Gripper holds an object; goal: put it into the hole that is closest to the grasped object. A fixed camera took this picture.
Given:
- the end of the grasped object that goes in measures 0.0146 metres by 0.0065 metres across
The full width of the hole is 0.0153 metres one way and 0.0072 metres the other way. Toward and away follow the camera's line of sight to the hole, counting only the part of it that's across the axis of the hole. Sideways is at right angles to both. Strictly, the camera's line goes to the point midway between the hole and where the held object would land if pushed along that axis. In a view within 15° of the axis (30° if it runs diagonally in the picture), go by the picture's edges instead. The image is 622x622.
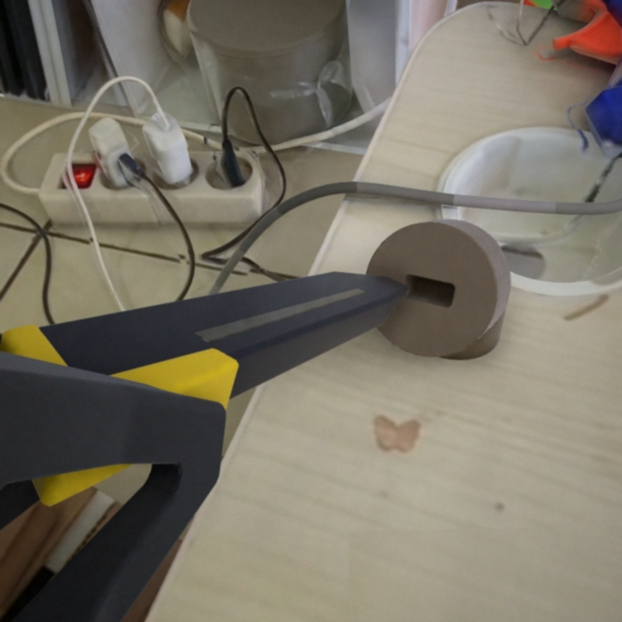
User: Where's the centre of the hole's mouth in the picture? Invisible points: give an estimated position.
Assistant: (428, 290)
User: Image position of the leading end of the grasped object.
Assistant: (395, 285)
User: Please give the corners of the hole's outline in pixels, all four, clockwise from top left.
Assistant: (405, 273), (455, 284), (451, 308), (401, 297)
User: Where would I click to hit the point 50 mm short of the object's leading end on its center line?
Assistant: (312, 313)
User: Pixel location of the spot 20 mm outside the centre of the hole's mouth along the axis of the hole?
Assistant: (408, 300)
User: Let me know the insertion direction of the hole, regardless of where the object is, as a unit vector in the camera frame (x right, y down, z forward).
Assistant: [0.41, -0.15, 0.90]
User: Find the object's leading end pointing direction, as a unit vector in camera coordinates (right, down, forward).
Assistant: [0.49, -0.16, 0.86]
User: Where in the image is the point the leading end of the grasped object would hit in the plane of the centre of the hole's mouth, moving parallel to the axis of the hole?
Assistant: (397, 284)
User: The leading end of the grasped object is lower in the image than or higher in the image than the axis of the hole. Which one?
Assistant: higher
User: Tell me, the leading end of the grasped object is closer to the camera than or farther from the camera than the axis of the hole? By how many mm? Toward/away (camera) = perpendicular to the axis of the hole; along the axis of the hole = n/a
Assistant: farther, 7.7 mm
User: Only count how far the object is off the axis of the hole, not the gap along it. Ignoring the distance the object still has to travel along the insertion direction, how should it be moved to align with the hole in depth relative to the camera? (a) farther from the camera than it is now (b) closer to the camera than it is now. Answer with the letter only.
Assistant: b
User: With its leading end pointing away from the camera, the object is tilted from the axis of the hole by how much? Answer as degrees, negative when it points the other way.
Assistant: -5
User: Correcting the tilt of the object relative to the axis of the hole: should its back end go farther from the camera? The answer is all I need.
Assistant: no
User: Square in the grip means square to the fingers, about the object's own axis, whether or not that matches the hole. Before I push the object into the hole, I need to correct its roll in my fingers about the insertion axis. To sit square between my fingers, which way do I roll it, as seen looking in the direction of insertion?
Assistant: Counterclockwise
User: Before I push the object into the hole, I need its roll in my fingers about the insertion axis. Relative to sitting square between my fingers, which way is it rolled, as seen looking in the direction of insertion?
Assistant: Clockwise
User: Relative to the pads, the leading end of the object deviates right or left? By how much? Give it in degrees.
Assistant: left, 1°
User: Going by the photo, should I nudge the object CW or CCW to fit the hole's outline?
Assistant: Nudge it 10° CCW.
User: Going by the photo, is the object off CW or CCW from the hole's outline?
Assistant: It's off 10° CW.
